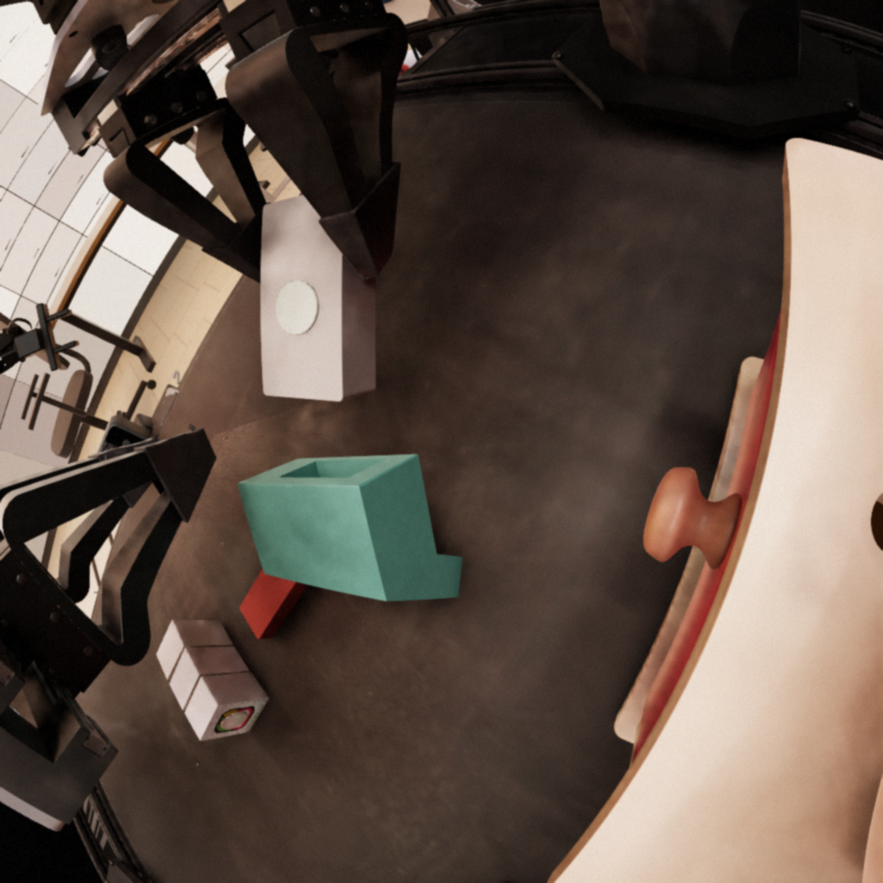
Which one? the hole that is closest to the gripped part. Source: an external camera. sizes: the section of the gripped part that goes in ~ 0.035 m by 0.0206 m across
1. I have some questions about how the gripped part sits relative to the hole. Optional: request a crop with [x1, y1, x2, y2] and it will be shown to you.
[160, 170, 510, 520]
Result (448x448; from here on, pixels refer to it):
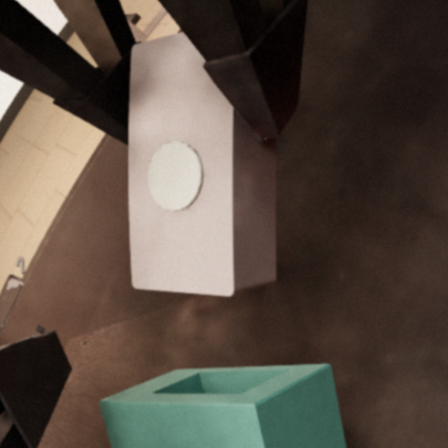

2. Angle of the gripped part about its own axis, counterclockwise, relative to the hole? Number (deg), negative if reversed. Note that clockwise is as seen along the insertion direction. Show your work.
Across its leading end, its midline runs from (156, 283) to (256, 290)
Matched to the hole, that would run from (160, 282) to (252, 291)
So it's rolled about 6° counterclockwise
So: 6

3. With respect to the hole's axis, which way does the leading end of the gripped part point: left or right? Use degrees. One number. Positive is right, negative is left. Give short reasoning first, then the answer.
Leading end at (203, 286)
50 mm back along its center line: (201, 103)
If it were straight, that would be at (174, 110)
The difference has a component of 28.0 px right
At about 3.67 px/mm, that's 28.0 / 3.67 = 7.6 mm
Its tail end leans asin(7.6 / 50) = 9° that way, so its leading end points left
So: -9

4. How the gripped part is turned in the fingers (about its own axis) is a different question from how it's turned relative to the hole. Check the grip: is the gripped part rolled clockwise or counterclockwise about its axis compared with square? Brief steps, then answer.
Across its leading end, its midline runs from (156, 283) to (256, 290)
Square in the fingers, that would run from (159, 282) to (253, 291)
So it's rolled about 4° counterclockwise
So: counterclockwise

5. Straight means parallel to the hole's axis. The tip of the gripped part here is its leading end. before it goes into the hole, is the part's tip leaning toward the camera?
no

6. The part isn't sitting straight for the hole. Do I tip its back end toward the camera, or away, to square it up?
Away

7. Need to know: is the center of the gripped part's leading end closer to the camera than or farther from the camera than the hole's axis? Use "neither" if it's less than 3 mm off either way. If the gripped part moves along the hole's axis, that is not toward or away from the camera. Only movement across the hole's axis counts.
neither

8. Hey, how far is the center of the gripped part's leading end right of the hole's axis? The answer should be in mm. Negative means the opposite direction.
1.4

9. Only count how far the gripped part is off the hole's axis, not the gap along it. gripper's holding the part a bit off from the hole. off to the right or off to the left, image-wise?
to the right

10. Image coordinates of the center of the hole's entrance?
(217, 381)

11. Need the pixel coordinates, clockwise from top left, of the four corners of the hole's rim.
(150, 393), (199, 372), (289, 369), (241, 393)

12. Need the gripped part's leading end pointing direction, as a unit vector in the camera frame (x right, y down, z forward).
[-0.02, 0.96, 0.27]

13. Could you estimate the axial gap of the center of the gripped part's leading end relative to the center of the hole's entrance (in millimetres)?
27.2

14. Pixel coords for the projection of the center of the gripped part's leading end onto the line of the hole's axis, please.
(198, 287)

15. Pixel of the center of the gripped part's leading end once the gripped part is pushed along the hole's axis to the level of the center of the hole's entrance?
(222, 381)
